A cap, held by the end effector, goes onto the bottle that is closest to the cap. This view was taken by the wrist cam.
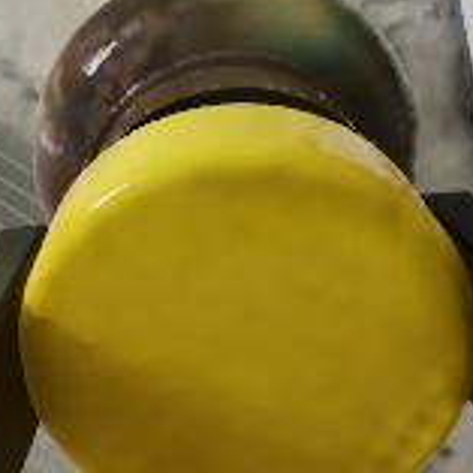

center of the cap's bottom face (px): (235, 286)
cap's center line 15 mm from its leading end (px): (246, 368)
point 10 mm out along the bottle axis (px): (241, 280)
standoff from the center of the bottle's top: 6.5 mm
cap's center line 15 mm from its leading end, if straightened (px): (246, 361)
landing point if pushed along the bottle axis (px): (231, 260)
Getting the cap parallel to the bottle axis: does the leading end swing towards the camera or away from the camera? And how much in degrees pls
away, 3.7 degrees
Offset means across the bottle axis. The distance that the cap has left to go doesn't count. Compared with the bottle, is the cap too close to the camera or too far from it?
Too far
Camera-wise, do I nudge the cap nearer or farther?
nearer
